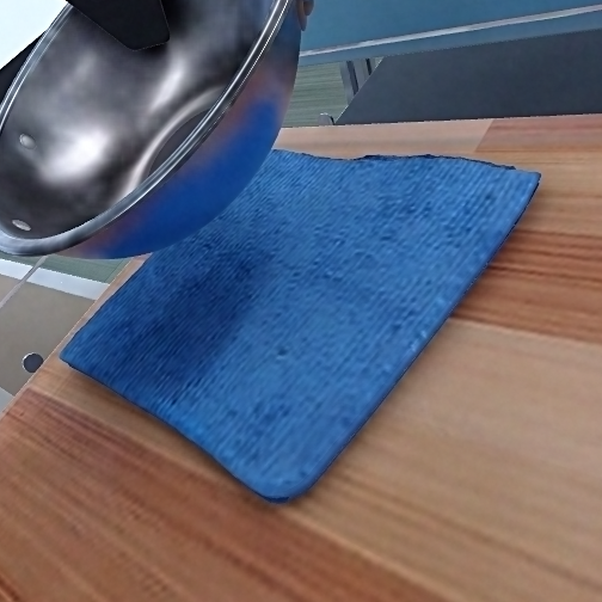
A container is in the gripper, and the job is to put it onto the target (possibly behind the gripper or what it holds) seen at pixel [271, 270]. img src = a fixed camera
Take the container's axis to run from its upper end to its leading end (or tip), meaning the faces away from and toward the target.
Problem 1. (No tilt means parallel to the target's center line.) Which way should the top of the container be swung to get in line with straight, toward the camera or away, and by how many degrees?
Away from the camera, 7°

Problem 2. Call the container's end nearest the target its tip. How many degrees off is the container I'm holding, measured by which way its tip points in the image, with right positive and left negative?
12°

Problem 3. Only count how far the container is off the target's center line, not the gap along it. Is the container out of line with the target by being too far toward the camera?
No

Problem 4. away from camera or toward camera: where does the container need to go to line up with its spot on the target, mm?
toward camera, 21.0 mm

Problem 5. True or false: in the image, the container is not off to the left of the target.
False

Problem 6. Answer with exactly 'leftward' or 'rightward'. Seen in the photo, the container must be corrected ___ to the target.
rightward
